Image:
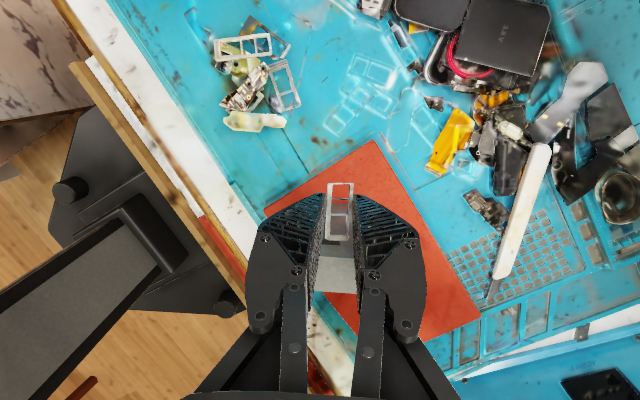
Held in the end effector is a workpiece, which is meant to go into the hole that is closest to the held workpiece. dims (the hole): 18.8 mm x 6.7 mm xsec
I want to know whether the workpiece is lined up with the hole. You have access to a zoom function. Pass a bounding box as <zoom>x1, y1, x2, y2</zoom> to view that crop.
<zoom>270, 150, 380, 260</zoom>
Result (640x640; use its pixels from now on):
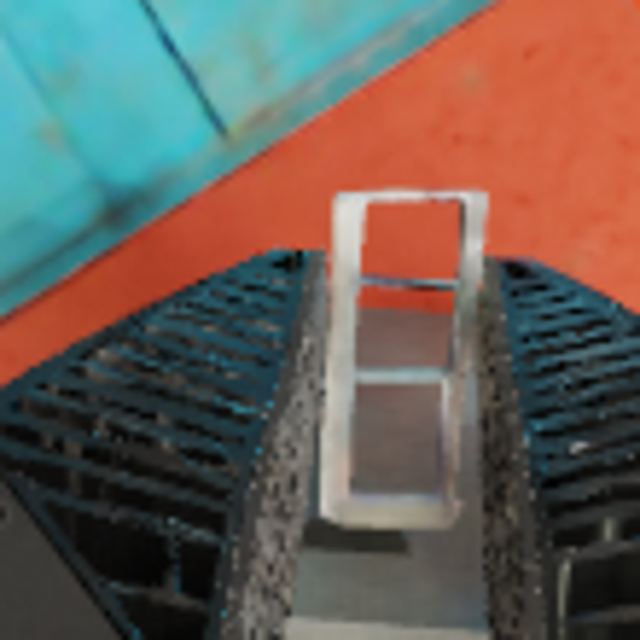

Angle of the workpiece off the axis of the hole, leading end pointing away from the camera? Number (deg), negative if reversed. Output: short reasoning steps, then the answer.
If it were straight, the workpiece would be seen about 63° from end-on
It's seen about 60° from end-on
Its back end leans 63 - 60 = 3° nearer to the camera, so its leading end points further from the camera
=> +3

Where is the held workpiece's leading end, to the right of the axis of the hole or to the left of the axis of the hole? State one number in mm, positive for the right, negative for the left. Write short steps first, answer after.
Leading end at [387, 523], hole at [319, 534]
Gap along the axis ≈ 2.3 mm
Pushed straight in, it lands at [385, 543]
Its miss has a component of 66.2 px to the right
Scale that way ≈ 9.77 px/mm
Offset = 66.2 / 9.77 = 6.8 mm
=> +6.8

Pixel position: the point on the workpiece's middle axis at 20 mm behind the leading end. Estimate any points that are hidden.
[400, 346]

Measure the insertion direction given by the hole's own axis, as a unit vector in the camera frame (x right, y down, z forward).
[-0.07, 0.93, 0.35]

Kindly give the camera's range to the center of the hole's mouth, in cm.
22.1 cm

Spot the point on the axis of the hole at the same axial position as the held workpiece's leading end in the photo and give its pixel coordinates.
[321, 514]

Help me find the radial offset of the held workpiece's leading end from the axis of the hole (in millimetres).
6.8 mm
